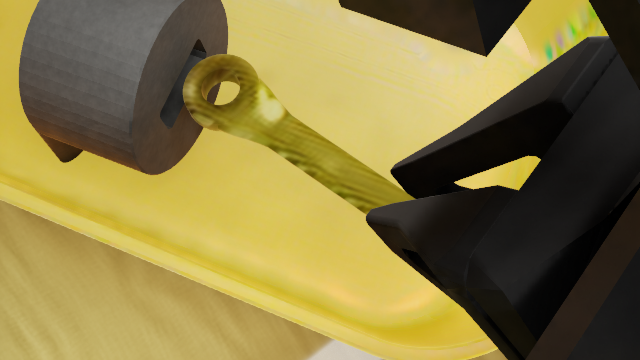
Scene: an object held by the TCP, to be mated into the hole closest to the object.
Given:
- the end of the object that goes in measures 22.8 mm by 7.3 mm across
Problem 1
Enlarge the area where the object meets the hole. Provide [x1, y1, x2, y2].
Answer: [90, 0, 440, 350]
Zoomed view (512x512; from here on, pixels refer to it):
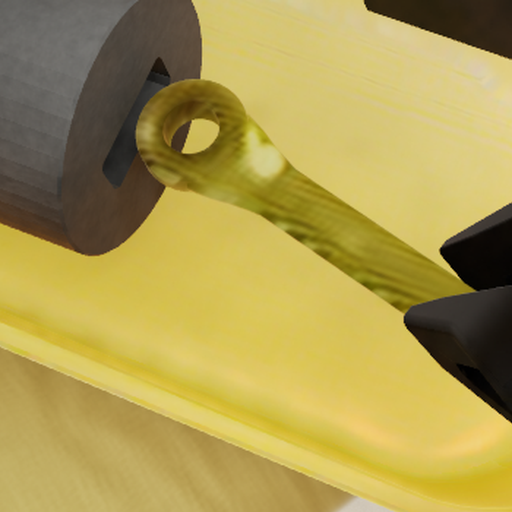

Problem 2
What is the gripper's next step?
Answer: Swing the object's tail end 13.4° up in the image and 5.4° away from the camera, pivoting on its leading end. Shift the object 4.2 mm down in the image and 5.5 mm away from the camera. Then push it straight in.

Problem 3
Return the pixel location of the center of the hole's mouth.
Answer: (137, 123)

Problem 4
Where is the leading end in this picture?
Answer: (151, 106)

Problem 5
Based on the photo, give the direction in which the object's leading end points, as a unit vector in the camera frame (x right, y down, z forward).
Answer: [-0.79, -0.54, 0.28]

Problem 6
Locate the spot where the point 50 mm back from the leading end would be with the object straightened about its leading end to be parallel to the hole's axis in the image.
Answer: (379, 184)

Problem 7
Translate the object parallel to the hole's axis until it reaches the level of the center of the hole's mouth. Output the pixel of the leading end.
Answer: (134, 100)

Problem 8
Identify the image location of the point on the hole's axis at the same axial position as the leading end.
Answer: (155, 129)
